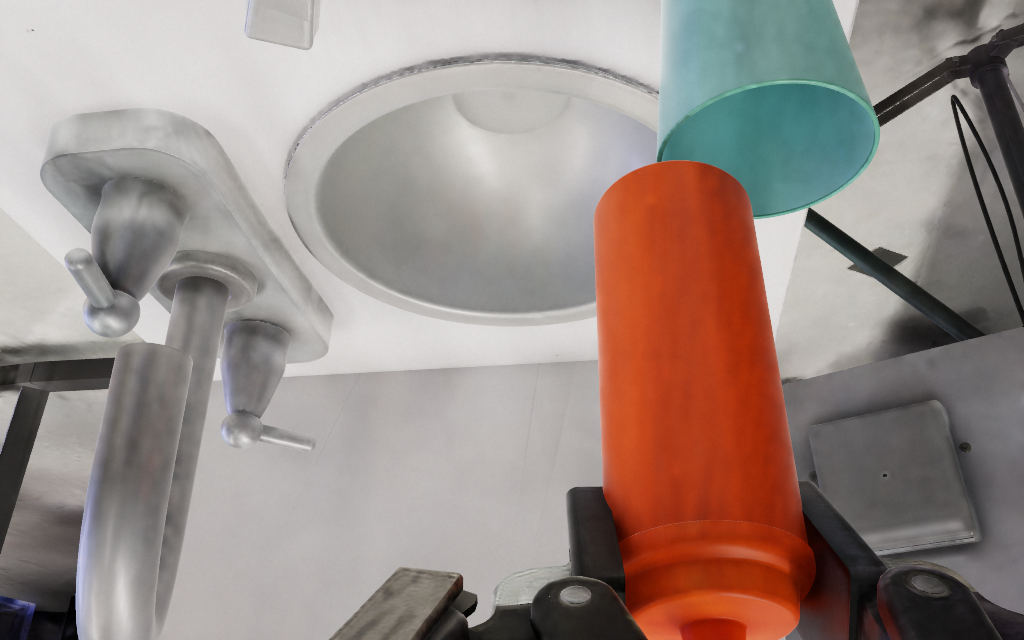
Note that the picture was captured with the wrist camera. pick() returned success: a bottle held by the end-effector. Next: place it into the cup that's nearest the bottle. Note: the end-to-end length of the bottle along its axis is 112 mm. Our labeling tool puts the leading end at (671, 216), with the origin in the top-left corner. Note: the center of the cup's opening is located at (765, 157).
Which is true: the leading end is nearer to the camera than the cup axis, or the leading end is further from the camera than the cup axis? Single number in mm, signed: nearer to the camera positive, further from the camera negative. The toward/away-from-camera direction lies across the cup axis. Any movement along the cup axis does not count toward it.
-1
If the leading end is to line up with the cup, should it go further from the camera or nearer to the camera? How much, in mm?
Nearer, 1 mm
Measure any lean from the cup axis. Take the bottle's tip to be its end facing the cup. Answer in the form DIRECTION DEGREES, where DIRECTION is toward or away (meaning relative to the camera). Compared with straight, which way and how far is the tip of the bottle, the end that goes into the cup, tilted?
away 10
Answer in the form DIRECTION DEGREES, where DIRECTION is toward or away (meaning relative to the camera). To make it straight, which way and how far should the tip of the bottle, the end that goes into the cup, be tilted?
toward 10
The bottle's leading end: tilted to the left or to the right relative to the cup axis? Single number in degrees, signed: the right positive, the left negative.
-1
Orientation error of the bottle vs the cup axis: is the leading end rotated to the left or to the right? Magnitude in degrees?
Left, 1 degree
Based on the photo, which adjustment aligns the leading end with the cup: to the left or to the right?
Right
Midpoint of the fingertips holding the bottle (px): (687, 531)
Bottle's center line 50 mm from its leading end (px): (690, 403)
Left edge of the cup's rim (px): (661, 174)
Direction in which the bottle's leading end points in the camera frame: [0.04, -0.78, 0.62]
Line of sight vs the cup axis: 52 degrees
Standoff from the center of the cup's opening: 12 mm
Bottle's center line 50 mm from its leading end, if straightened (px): (690, 423)
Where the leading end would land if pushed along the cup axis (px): (667, 174)
